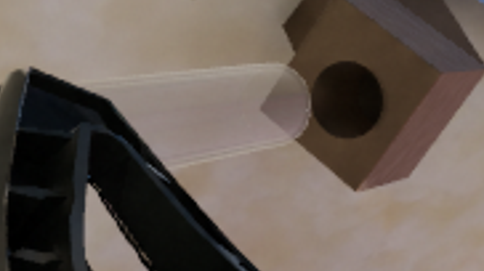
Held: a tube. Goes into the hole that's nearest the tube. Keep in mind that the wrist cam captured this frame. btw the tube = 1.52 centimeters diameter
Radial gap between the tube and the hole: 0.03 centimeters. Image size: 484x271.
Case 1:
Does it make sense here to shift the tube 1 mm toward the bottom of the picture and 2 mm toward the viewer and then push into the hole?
Yes. It's already straight, so go ahead.
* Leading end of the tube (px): (273, 104)
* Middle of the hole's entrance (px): (346, 100)
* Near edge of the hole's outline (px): (382, 95)
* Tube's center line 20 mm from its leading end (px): (218, 112)
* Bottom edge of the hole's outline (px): (350, 138)
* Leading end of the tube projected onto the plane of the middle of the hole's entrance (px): (338, 96)
